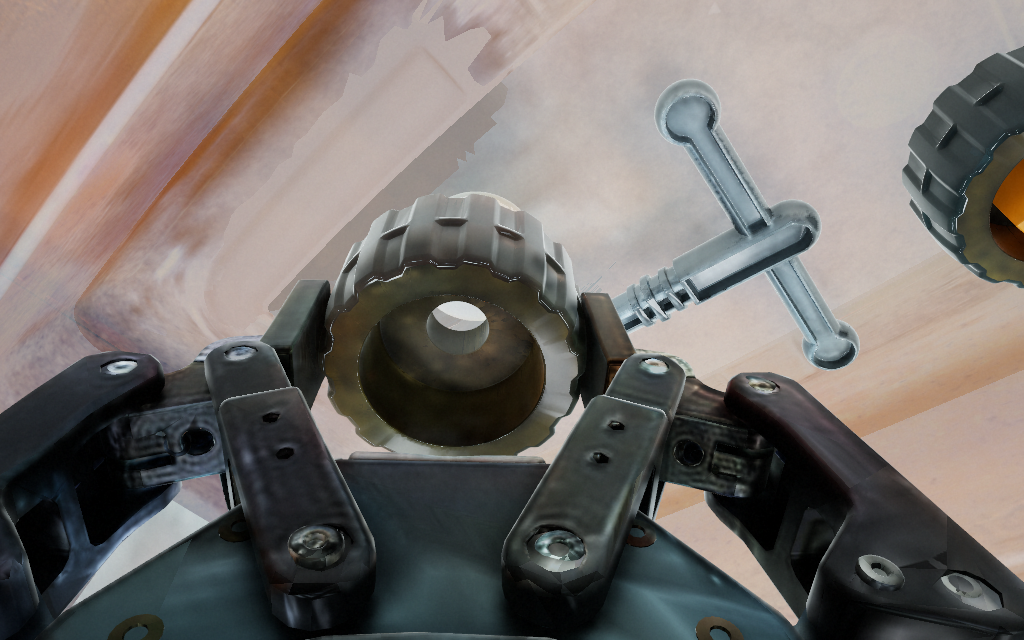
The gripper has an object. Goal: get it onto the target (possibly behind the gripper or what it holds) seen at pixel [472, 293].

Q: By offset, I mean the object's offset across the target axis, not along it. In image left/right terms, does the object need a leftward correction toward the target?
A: No
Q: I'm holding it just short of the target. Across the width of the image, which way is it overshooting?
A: To the left.
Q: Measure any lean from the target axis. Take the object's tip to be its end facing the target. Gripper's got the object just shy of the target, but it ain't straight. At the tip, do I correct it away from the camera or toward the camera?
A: Toward
